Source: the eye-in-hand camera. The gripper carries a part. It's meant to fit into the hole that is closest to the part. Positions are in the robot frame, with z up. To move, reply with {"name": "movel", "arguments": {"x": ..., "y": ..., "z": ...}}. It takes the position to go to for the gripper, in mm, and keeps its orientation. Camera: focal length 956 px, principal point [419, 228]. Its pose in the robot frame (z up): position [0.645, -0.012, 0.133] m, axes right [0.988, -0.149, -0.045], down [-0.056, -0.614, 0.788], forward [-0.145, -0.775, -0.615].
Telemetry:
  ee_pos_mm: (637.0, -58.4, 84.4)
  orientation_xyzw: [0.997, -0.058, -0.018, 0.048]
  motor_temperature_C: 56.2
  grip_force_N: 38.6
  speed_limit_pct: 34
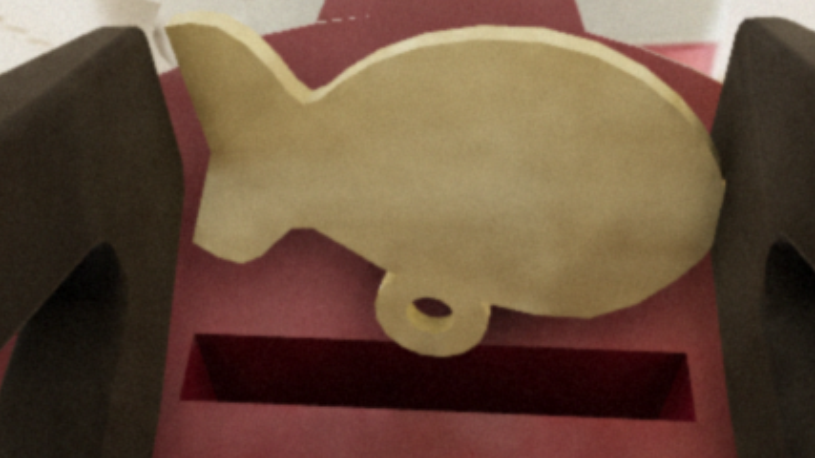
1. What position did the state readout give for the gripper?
(637.0, -58.4, 84.4)
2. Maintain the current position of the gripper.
{"name": "movel", "arguments": {"x": 637.0, "y": -58.4, "z": 84.4}}
